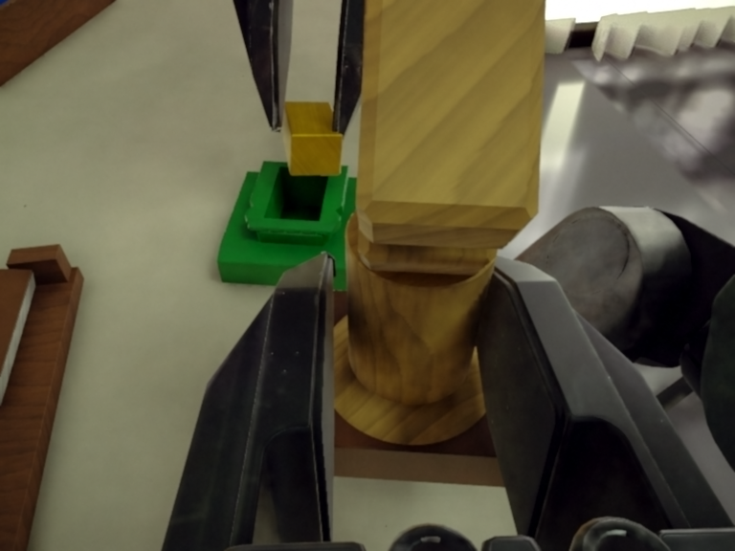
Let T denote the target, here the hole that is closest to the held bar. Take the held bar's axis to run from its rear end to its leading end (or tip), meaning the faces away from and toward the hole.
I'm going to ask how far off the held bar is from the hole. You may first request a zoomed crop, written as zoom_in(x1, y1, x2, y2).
zoom_in(240, 90, 410, 260)
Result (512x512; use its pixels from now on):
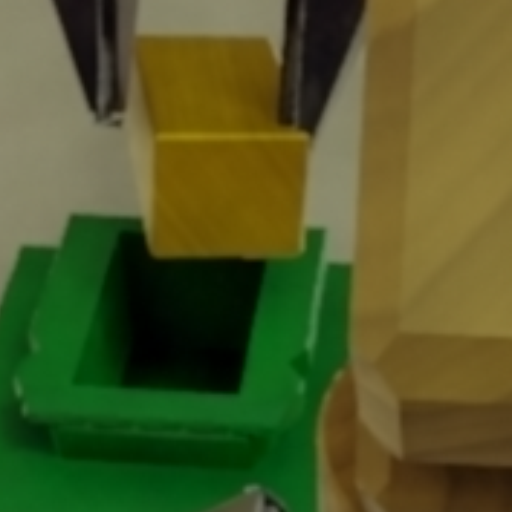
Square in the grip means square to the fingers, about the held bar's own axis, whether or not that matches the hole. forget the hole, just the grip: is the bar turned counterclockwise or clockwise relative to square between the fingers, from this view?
counterclockwise
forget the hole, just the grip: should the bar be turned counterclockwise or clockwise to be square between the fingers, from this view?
clockwise
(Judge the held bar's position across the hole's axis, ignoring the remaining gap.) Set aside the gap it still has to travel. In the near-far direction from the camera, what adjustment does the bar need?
Move it nearer the camera.
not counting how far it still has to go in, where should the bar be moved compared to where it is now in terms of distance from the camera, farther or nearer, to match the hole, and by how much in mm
nearer, 10.6 mm
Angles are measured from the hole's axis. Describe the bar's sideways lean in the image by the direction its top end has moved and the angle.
Right, 5°
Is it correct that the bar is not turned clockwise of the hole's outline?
Yes
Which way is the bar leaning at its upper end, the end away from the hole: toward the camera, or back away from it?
Back away from it
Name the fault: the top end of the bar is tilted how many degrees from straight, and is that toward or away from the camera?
7 degrees away from the camera
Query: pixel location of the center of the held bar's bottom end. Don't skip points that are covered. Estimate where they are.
(212, 203)
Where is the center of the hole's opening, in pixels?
(175, 308)
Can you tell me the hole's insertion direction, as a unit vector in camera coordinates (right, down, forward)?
[-0.02, 0.70, 0.72]
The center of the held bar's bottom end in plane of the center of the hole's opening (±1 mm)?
no
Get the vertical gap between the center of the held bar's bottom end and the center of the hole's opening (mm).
6.1 mm
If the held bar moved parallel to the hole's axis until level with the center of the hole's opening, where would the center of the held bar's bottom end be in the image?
(215, 248)
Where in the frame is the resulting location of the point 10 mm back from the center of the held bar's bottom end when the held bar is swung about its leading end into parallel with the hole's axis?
(207, 123)
